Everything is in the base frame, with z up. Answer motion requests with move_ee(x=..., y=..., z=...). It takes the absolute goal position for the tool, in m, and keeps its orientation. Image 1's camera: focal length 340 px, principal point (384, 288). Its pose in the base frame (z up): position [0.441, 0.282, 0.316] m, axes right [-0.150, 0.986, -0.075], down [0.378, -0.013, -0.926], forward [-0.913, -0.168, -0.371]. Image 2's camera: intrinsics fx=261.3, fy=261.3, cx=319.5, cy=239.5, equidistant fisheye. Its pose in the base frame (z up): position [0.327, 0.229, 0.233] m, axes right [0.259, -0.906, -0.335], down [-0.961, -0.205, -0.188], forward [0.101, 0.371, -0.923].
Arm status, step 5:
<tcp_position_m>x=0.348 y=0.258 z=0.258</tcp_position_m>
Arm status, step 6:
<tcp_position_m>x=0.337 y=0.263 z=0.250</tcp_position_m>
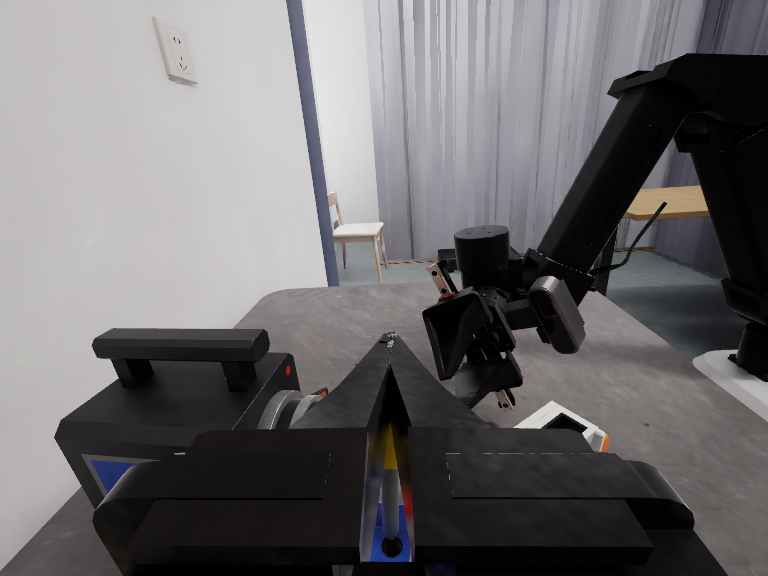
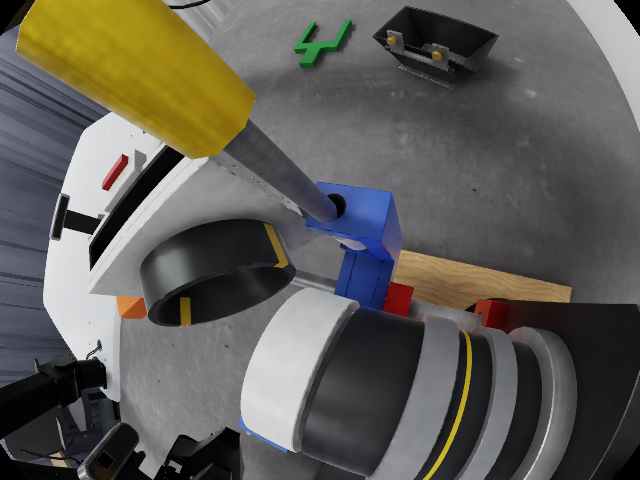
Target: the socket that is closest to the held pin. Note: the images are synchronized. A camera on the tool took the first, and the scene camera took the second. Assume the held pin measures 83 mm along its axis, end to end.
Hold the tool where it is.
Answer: move_ee(x=0.337, y=0.263, z=0.250)
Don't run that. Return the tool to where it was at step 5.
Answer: move_ee(x=0.348, y=0.258, z=0.258)
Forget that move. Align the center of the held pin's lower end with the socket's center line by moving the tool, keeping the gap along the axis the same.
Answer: move_ee(x=0.341, y=0.264, z=0.250)
